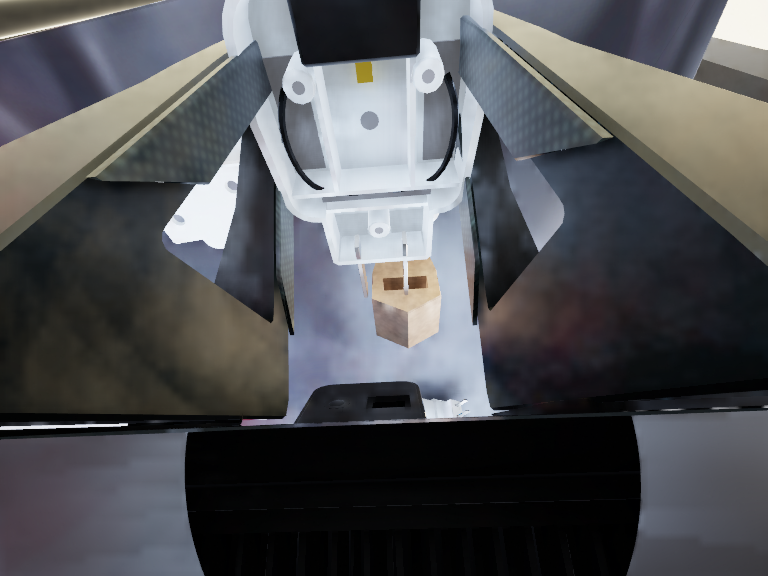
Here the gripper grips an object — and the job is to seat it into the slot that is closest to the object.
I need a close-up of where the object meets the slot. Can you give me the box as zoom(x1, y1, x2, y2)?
zoom(230, 100, 460, 330)
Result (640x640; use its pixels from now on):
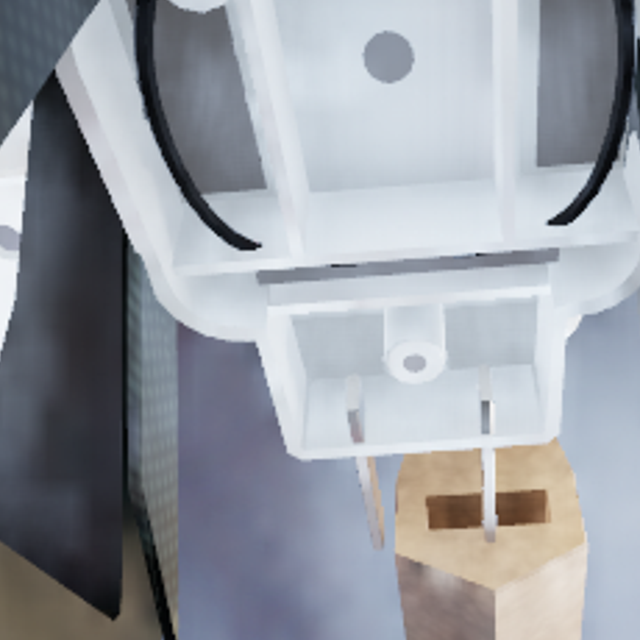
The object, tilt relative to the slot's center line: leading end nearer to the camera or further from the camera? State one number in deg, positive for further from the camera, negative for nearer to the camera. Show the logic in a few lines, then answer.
If it were straight, the object would be seen about 44° from end-on
It's seen about 38° from end-on
Its back end leans 44 - 38 = 6° nearer to the camera, so its leading end points further from the camera
So: 6
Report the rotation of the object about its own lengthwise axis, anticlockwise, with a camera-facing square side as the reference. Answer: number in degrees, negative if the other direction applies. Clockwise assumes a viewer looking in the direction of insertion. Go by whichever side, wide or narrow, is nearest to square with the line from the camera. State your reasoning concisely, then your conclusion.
Across its leading end, its midline runs from (373, 534) to (494, 526)
Square to the camera, that would run from (373, 536) to (494, 523)
So it's rolled about 3° clockwise
So: -3
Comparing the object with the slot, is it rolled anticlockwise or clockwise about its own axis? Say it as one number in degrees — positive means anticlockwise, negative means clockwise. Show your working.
Across its leading end, its midline runs from (373, 534) to (494, 526)
Matched to the slot, that would run from (373, 534) to (494, 526)
So it's rolled about 0°
So: 0
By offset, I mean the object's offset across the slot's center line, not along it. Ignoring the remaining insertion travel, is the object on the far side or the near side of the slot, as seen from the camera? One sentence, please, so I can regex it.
It is on the near side.
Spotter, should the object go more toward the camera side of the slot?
No
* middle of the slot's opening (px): (487, 509)
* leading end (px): (433, 530)
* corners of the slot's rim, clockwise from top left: (425, 496), (546, 489), (552, 523), (425, 530)
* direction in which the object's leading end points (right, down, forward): [0.07, 0.61, 0.79]
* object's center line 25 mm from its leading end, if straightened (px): (417, 346)
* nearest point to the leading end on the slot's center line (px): (487, 503)
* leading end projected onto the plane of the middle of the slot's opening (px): (434, 536)
